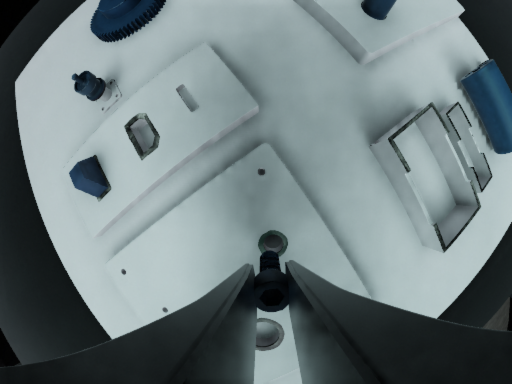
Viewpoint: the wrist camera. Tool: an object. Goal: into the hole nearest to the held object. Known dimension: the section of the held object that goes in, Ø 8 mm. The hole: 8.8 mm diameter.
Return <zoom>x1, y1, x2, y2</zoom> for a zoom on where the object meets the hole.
<zoom>220, 200, 320, 300</zoom>
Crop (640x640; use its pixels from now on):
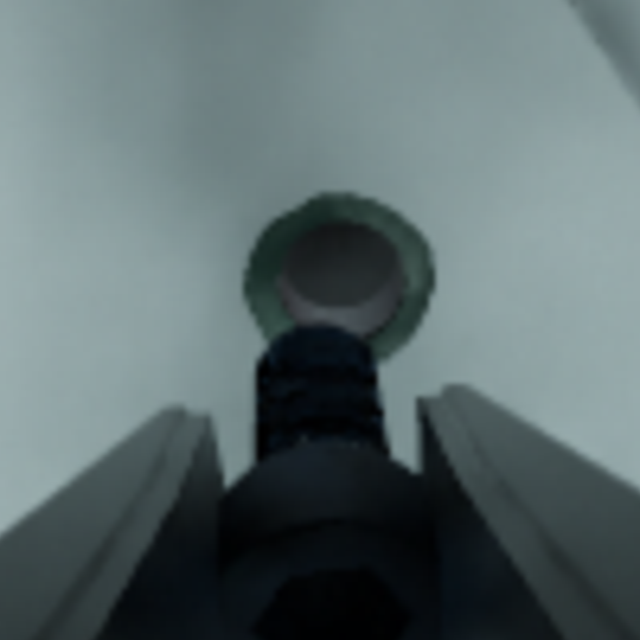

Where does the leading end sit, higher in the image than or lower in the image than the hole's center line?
lower

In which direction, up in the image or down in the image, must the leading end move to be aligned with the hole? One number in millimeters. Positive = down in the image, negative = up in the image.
-4.9

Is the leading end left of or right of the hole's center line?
left

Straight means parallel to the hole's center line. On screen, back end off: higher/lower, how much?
Lower, 9°
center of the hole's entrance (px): [342, 282]
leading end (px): [316, 374]
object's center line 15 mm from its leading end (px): [323, 490]
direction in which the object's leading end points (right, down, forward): [0.03, -0.16, 0.99]
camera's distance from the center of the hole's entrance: 10.1 cm
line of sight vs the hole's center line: 13°
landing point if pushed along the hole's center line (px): [314, 349]
